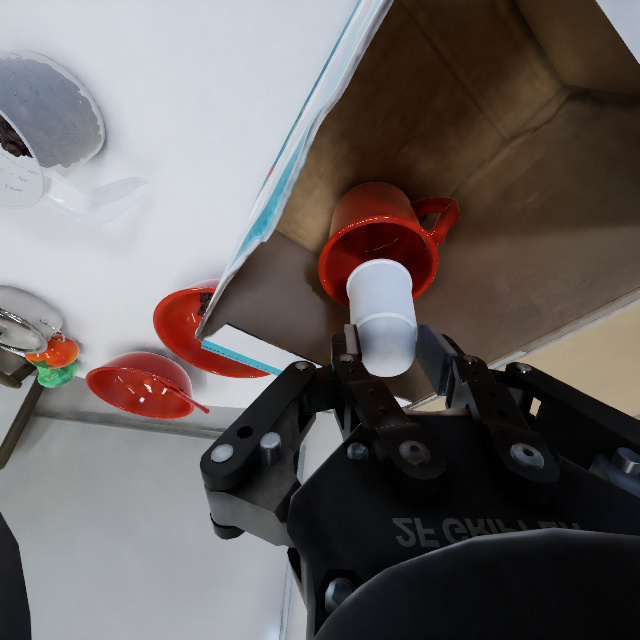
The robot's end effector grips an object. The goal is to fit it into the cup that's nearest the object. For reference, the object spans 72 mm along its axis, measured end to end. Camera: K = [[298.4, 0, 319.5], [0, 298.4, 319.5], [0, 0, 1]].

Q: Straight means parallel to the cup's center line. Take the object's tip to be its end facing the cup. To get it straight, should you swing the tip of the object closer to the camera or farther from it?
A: closer

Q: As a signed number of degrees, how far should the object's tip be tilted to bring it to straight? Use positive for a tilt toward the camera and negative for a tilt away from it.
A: +4.9°

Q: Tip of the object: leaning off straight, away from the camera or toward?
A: Away

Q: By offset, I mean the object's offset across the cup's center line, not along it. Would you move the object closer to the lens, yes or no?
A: No

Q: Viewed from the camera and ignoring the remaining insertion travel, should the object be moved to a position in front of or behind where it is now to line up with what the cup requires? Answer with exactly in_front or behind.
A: behind

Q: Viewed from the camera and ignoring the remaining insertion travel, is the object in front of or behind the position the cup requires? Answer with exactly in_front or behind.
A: in_front
